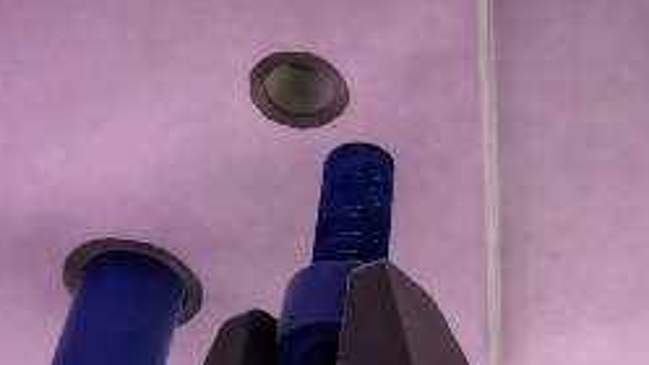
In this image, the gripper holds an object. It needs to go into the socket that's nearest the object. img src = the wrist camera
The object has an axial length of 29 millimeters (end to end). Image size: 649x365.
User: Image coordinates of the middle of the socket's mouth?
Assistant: (298, 91)

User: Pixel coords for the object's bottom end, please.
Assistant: (359, 164)

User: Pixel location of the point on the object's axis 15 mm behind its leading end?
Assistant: (348, 261)

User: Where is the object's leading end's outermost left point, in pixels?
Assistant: (324, 158)

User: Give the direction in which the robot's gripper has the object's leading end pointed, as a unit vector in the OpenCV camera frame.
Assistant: [0.07, -0.75, 0.66]

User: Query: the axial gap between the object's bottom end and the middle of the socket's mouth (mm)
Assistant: 15.8

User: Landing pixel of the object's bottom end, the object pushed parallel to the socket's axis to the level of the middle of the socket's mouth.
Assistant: (370, 80)

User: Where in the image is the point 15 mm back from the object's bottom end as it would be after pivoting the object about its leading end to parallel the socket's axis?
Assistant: (347, 258)

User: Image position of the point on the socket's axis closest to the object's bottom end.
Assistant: (281, 175)

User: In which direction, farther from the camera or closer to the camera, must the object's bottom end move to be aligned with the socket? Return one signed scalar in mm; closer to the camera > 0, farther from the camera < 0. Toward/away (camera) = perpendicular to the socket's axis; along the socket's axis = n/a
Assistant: -3.8

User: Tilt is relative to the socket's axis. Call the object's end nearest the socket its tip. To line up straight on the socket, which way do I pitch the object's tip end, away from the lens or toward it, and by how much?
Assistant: Away from the lens, 2°

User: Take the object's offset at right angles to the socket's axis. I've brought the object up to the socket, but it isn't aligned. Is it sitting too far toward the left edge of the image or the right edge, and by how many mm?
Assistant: The right edge, 8.8 mm

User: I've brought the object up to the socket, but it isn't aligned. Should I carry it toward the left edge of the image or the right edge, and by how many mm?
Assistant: The left edge, 8.8 mm
